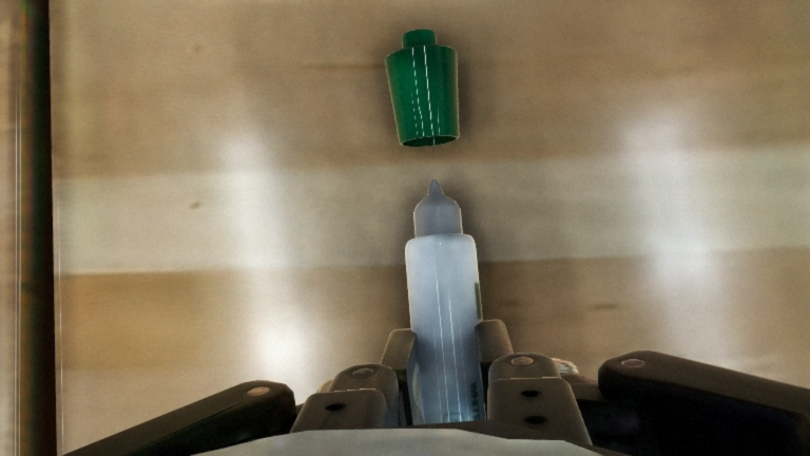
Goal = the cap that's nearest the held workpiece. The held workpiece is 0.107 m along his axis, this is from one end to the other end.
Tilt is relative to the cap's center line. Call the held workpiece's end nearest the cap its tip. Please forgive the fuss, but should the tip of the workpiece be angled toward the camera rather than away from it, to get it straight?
Yes

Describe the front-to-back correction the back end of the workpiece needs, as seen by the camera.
Leaning away from the camera

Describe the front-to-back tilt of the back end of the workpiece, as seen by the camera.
Leaning toward the camera
